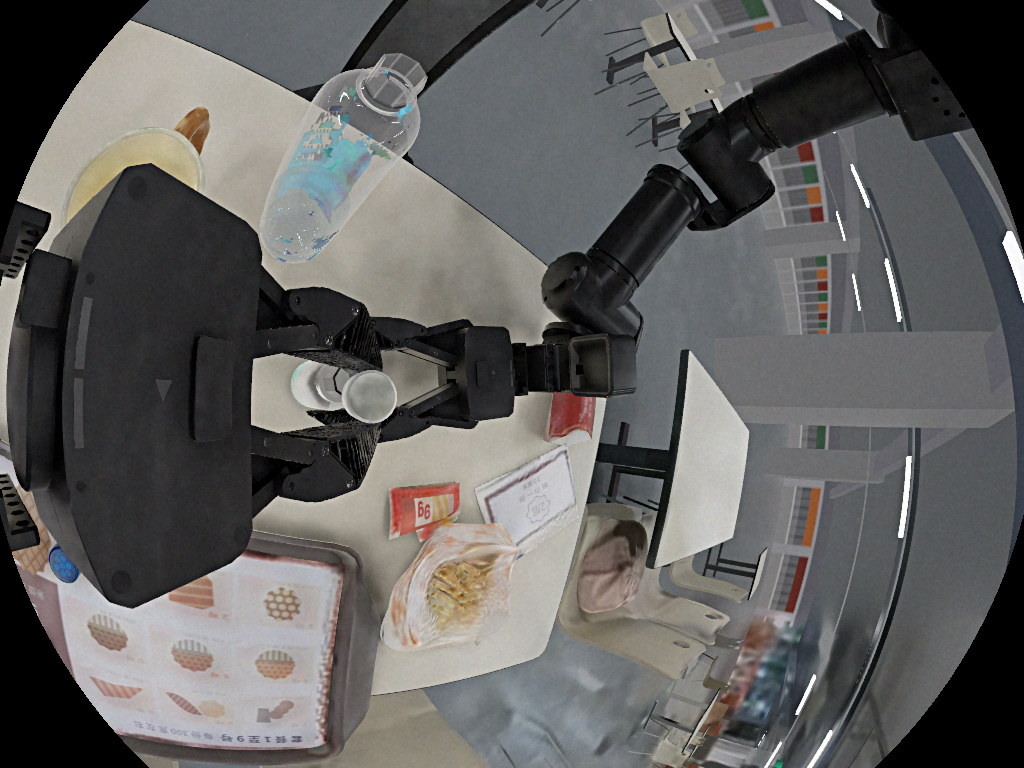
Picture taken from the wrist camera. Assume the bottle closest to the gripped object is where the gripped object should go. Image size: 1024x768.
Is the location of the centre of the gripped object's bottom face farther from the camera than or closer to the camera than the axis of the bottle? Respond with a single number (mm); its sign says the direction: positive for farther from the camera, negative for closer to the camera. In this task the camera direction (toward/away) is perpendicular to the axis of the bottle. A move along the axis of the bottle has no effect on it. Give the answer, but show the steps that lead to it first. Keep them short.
Leading end at (364, 396), bottle at (349, 380)
Gap along the axis ≈ 14.8 mm
Pushed straight on, it lands at (355, 396)
Its miss has a component of 6.1 px farther from the camera
Scale that way ≈ 1.52 px/mm
Offset = 6.1 / 1.52 = 4.0 mm
Final answer: 4.0
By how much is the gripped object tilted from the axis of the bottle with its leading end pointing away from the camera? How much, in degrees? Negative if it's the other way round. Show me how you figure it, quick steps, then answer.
If it were straight, the gripped object would be seen about 21° from end-on
It's seen about 9° from end-on
Its rear end leans 21 - 9 = 12° closer to the camera, so its leading end points farther from the camera
Final answer: 12
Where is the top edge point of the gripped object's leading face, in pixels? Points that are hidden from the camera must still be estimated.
(363, 372)
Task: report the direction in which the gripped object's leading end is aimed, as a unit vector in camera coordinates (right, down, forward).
[-0.53, 0.03, 0.85]
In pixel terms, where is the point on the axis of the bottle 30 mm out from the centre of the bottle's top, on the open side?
(367, 379)
